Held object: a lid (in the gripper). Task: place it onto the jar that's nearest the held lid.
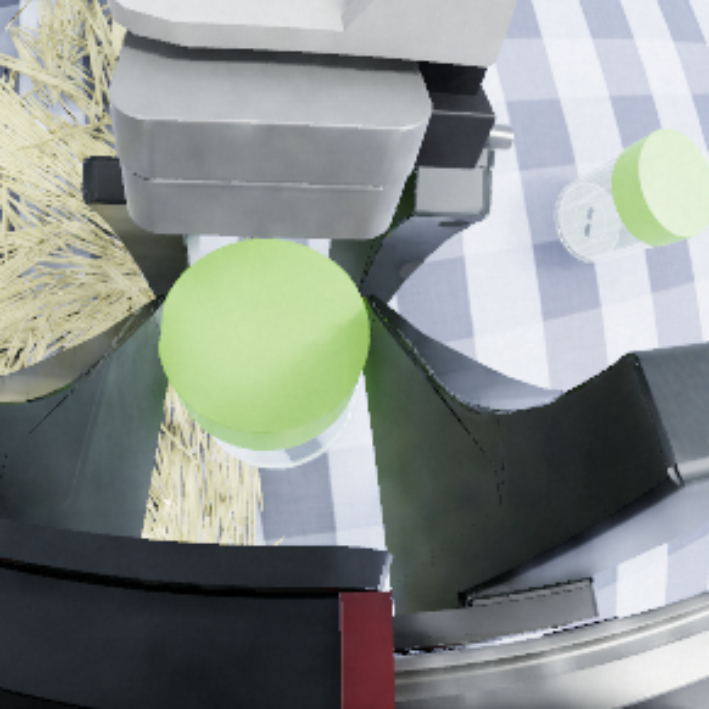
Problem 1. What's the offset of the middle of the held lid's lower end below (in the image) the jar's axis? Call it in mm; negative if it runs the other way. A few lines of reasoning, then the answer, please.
Leading end at x=265, y=360, jar at x=278, y=390
Gap along the axis ≈ 9.8 mm
Pushed straight on, it lands at x=263, y=359
Its miss has a component of 30.7 px up in the image
Scale that way ≈ 3.52 px/mm
Offset = 30.7 / 3.52 = 8.7 mm
Final answer: -8.7

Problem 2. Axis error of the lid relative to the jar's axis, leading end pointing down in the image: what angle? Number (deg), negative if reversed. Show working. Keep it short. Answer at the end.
Leading end at x=265, y=360
20 mm back along its center line: x=263, y=330
If it were straight, that would be at x=272, y=361
The difference has a component of 30.3 px up in the image
At about 4.26 px/mm, that's 30.3 / 4.26 = 7.1 mm
Its back end leans asin(7.1 / 20) = 21° that way, so its leading end points down in the image
Final answer: 21

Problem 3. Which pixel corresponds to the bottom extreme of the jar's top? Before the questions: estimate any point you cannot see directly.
x=278, y=469

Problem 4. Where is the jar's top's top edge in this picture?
x=278, y=309

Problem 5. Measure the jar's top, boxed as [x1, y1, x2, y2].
[195, 309, 358, 469]

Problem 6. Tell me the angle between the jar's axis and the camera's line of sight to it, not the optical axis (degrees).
7°
